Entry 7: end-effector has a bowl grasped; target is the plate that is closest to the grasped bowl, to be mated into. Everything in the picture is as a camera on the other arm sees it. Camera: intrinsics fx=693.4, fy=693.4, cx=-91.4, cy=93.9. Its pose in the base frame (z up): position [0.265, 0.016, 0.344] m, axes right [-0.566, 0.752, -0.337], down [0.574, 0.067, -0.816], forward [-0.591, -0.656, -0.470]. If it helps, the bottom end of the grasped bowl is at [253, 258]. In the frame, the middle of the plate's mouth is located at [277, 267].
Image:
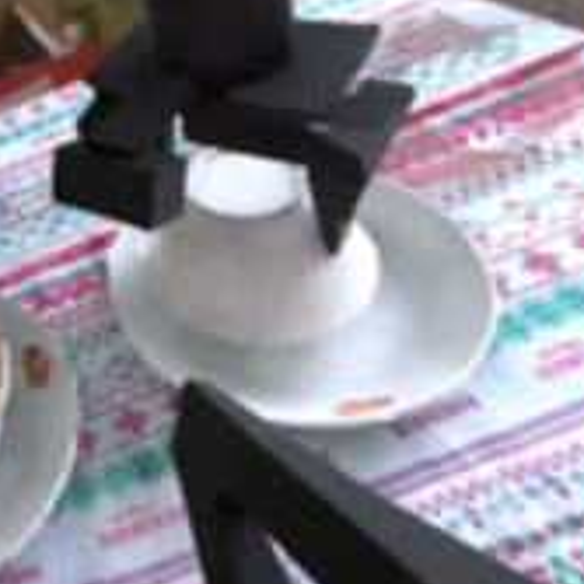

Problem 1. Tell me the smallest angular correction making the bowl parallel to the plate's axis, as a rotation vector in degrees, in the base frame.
[1, 0, 0]

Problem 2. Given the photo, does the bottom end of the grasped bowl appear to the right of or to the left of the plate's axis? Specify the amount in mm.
10.5 mm left

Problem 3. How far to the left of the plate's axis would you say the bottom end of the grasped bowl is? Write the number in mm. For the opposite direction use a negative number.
10.5

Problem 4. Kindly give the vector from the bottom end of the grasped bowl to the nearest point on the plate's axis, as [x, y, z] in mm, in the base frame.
[-0.6, 10.9, 0.0]

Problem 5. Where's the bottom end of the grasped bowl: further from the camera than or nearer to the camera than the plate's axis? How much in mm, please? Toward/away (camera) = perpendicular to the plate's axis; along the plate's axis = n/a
Hard to tell from this view: somewhere between 1.0 mm further and 12.0 mm further. I'd look again from closer, or from another side.

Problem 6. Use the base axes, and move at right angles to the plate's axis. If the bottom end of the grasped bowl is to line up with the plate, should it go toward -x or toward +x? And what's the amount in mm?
Unclear from this view: somewhere between 5.0 mm -x and 6.0 mm +x. A closer look or another angle would help.

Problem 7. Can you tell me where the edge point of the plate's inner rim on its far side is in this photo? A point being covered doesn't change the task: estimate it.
[260, 161]

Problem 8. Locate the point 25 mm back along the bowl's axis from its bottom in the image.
[249, 224]

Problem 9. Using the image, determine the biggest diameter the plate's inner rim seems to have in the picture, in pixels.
383

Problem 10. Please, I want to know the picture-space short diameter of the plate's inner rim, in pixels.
255

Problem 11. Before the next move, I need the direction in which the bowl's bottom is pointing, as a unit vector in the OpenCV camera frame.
[0.33, 0.82, 0.47]

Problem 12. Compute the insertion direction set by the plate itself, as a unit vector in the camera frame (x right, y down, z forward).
[0.34, 0.82, 0.47]

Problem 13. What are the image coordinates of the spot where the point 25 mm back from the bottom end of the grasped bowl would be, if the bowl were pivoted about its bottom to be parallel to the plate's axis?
[248, 224]

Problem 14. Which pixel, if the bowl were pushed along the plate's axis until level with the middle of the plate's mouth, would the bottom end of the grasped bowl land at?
[254, 263]
